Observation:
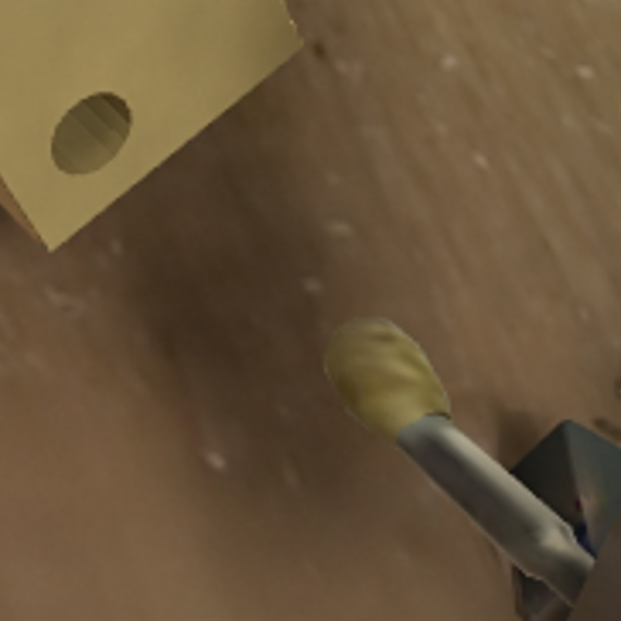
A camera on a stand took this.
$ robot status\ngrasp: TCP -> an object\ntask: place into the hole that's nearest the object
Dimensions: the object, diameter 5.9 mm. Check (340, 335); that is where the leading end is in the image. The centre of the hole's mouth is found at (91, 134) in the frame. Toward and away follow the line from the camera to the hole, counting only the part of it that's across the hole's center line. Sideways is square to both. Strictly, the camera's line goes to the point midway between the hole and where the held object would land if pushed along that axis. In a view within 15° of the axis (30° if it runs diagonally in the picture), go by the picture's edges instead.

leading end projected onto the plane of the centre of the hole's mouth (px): (102, 115)
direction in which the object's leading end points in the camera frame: [-0.56, -0.55, 0.62]
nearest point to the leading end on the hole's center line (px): (327, 356)
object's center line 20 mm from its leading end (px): (550, 532)
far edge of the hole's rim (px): (115, 156)
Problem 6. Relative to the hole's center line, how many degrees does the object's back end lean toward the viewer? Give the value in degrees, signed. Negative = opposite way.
0
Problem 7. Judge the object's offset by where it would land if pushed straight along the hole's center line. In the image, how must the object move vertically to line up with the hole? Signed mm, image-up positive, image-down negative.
-2 mm
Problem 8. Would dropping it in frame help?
Yes
